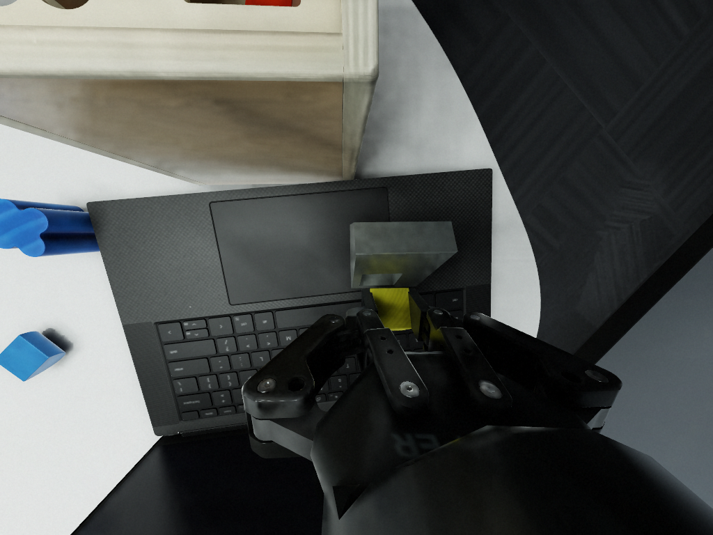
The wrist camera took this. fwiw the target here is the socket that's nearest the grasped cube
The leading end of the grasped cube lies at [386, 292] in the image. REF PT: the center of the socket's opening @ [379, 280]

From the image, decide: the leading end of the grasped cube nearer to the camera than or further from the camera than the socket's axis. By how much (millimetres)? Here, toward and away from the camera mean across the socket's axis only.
Can't tell exactly from this view: somewhere between 2.0 mm nearer and 10.0 mm further. A closer look or another angle would help.
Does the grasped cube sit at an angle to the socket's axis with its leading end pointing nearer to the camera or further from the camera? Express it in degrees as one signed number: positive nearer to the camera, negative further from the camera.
1
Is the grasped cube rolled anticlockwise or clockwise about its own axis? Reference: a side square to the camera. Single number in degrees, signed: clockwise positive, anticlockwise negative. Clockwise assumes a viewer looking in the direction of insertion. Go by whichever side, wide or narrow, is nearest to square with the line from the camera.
11
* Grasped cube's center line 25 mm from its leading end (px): [388, 324]
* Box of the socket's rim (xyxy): [359, 273, 403, 285]
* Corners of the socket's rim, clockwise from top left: [362, 274], [403, 273], [393, 284], [359, 285]
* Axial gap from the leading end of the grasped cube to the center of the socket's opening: 8.8 mm
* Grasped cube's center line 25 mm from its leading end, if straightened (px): [389, 324]
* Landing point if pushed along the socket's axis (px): [385, 281]
